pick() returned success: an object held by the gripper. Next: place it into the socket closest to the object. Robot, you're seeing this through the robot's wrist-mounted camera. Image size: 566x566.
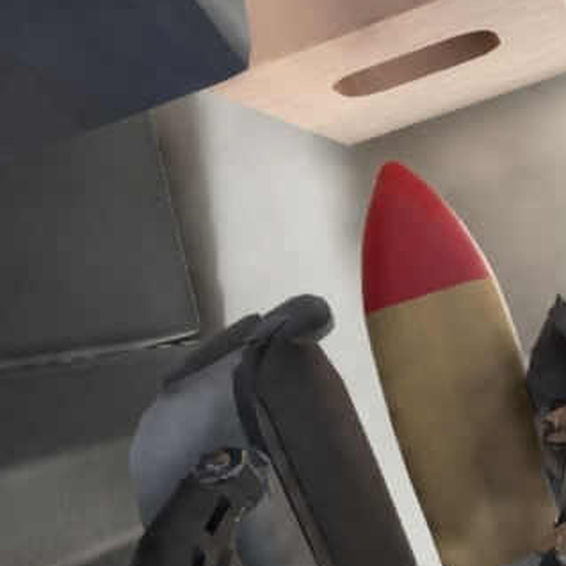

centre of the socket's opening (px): x=416, y=65
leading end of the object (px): x=389, y=163
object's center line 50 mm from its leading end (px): x=473, y=443
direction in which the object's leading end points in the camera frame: [-0.26, -0.94, 0.22]
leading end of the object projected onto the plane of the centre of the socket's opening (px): x=366, y=83
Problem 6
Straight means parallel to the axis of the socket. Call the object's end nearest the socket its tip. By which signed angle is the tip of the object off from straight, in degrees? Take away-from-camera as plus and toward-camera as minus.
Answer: +5.1°
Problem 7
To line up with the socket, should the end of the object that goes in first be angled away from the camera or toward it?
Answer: toward
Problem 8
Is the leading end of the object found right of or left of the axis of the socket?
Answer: left
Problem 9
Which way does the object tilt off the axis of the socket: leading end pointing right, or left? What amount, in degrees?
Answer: left, 0.9°
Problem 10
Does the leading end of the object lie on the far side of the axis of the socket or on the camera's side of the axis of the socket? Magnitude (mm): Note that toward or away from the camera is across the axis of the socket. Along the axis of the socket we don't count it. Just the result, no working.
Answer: far side, 1.7 mm
